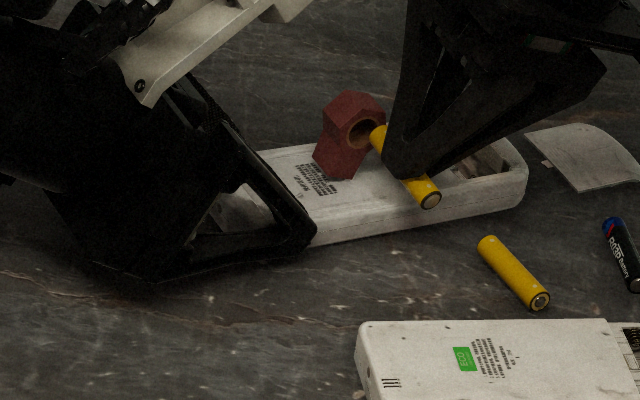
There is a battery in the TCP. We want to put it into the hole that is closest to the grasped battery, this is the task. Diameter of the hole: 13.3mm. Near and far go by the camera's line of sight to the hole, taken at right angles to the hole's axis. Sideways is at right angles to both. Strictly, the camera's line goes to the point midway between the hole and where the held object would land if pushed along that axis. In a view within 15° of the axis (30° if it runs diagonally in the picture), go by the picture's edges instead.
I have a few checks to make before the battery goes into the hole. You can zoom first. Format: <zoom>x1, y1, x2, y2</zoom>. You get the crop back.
<zoom>340, 100, 450, 210</zoom>
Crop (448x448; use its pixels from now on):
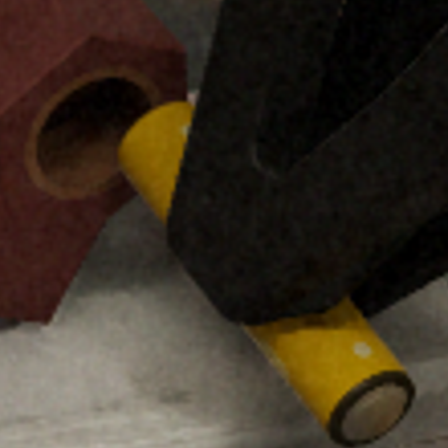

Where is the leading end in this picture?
[152, 129]

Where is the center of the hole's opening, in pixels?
[94, 133]

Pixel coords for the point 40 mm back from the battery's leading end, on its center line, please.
[358, 393]

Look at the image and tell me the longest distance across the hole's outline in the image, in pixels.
130 px

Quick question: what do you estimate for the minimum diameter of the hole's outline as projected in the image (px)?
92 px

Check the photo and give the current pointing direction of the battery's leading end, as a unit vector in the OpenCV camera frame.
[-0.50, -0.67, 0.55]

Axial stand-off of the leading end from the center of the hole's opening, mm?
3.1 mm

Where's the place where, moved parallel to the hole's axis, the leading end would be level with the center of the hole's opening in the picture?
[138, 113]

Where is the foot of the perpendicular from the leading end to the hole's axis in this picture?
[108, 149]

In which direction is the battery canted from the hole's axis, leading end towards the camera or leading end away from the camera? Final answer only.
towards
